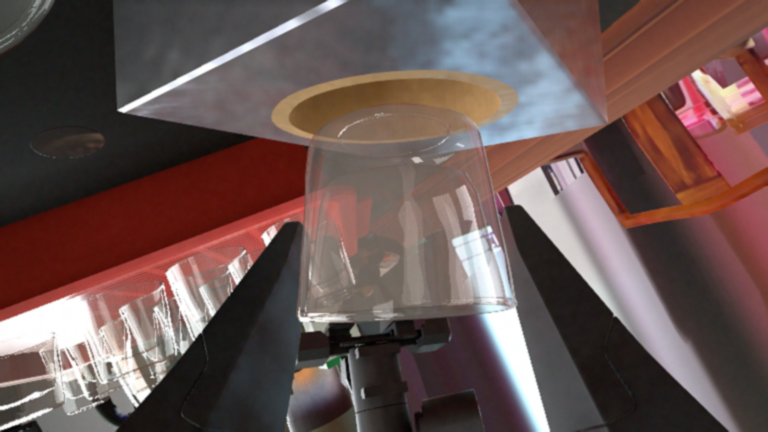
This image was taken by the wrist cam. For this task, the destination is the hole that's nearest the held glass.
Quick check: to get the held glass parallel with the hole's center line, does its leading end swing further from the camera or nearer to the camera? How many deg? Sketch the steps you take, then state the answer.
If it were straight, the held glass would be seen about 77° from end-on
It's seen about 68° from end-on
Its back end leans 77 - 68 = 9° nearer to the camera, so its leading end points further from the camera
=> nearer, 9 degrees

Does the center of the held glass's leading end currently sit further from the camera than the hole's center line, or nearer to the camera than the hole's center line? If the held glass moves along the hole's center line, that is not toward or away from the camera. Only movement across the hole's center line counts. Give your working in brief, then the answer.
Leading end at [395, 135], hole at [394, 117]
Gap along the axis ≈ 4.2 mm
Pushed straight in, it lands at [394, 119]
Its miss has a component of 2.5 px further from the camera
Scale that way ≈ 1.0 px/mm
Offset = 2.5 / 1.0 = 2.5 mm
=> further

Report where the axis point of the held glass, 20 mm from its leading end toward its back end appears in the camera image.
[399, 206]

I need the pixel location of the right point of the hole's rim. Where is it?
[499, 109]

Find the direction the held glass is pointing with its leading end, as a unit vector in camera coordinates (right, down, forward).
[-0.04, -0.98, 0.19]

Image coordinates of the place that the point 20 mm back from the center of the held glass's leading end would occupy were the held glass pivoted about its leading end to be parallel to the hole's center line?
[400, 207]
